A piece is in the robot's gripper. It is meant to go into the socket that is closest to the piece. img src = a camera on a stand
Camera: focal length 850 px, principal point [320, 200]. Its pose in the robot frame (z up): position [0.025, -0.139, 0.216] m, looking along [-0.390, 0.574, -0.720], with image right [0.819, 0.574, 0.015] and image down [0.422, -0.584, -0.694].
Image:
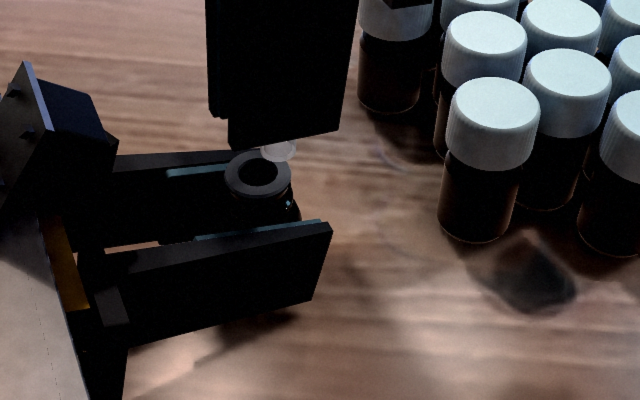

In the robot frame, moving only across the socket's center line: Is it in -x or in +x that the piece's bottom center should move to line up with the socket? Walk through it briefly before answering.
Move right ≈ -6.0 mm, along [0.78, 0.63, 0.00]
Move away from the camera ≈ -2.0 mm, along [-0.63, 0.78, 0.00]
x: -6.0 × 0.78 + -2.0 × -0.63 = -3.4 mm
So: -x
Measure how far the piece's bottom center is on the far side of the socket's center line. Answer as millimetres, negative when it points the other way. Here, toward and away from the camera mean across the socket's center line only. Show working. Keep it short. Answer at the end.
Bottom at [278, 150], socket at [257, 172]
Gap along the axis ≈ 6.0 mm
Pushed straight in, it lands at [278, 166]
Its miss has a component of 4.8 px away from the camera
Scale that way ≈ 2.43 px/mm
Offset = 4.8 / 2.43 = 2.0 mm
So: 2.0
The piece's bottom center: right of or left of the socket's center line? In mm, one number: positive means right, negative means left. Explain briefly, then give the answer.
Bottom at [278, 150], socket at [257, 172]
Gap along the axis ≈ 6.0 mm
Pushed straight in, it lands at [278, 166]
Its miss has a component of 21.1 px right
Scale that way ≈ 3.51 px/mm
Offset = 21.1 / 3.51 = 6.0 mm
So: 6.0
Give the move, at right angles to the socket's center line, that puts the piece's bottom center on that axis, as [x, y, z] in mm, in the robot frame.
[-3.4, -5.3, 0.0]
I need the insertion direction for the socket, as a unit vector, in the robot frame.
[0.00, 0.00, -1.00]
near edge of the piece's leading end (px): [278, 162]
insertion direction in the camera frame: [-0.01, 0.69, 0.72]
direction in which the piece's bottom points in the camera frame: [-0.01, 0.73, 0.68]
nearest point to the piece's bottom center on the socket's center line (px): [256, 156]
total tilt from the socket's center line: 3°
